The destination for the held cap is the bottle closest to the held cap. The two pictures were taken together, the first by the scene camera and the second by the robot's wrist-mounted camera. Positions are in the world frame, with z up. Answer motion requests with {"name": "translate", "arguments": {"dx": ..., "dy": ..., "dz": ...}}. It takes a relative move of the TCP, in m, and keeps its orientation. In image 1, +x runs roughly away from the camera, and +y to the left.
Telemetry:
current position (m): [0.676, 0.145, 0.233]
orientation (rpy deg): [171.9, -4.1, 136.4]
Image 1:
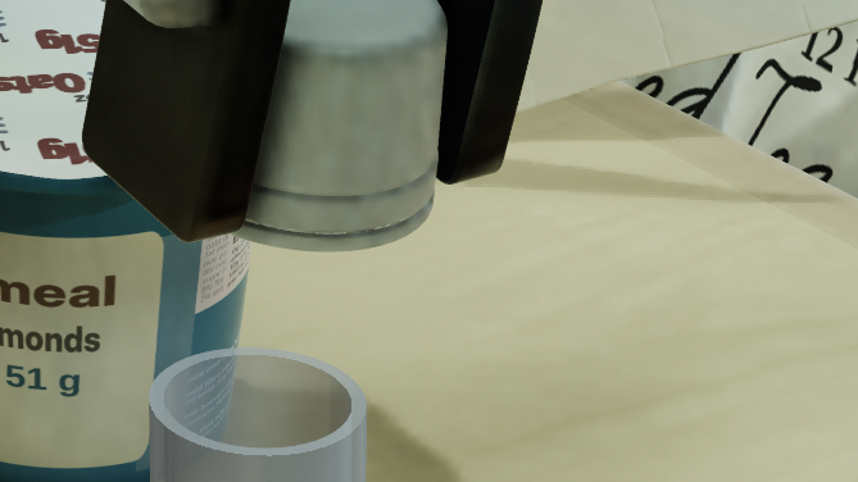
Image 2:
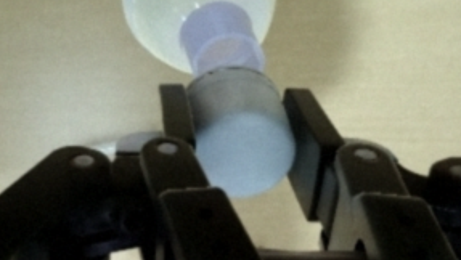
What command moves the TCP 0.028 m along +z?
{"name": "translate", "arguments": {"dx": 0.000, "dy": 0.000, "dz": 0.028}}
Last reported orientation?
[171.9, -4.1, 136.4]
